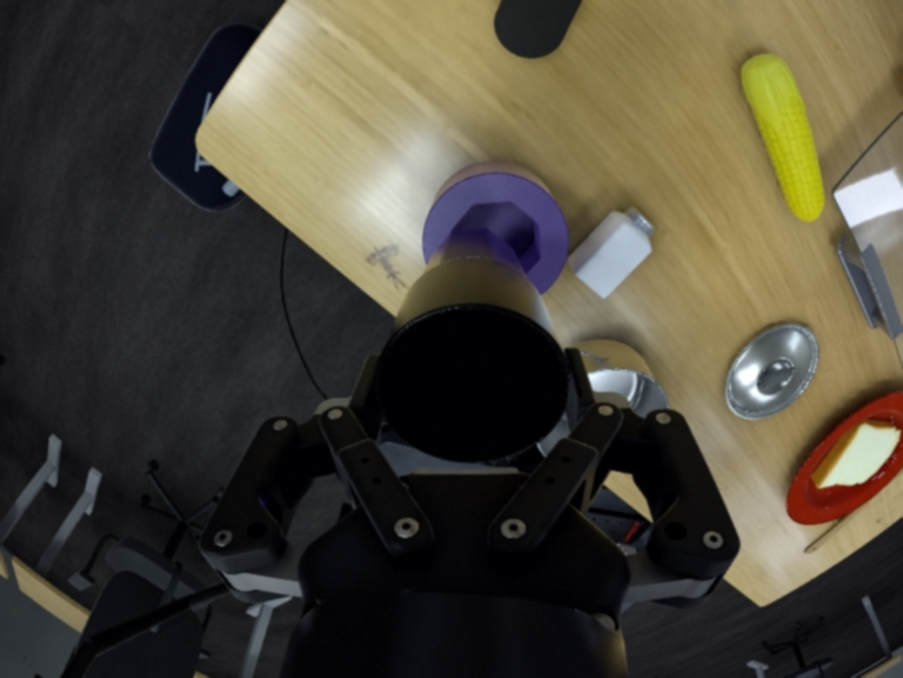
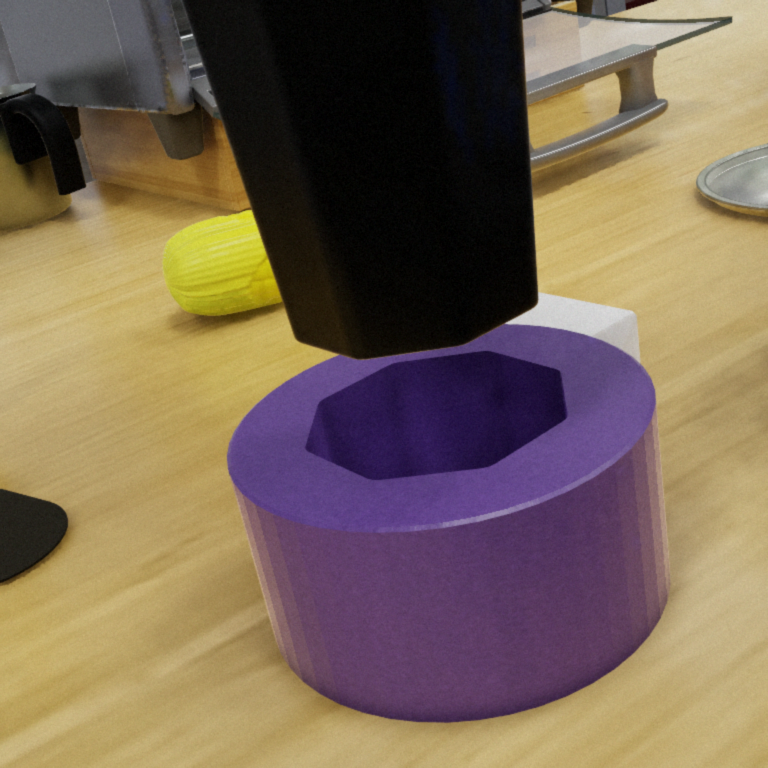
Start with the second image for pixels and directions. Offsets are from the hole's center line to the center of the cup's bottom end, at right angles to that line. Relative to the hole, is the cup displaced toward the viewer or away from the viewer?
Toward the viewer
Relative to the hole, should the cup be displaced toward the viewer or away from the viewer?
Away from the viewer
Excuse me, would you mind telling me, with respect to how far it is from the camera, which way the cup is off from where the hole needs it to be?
Too near the camera
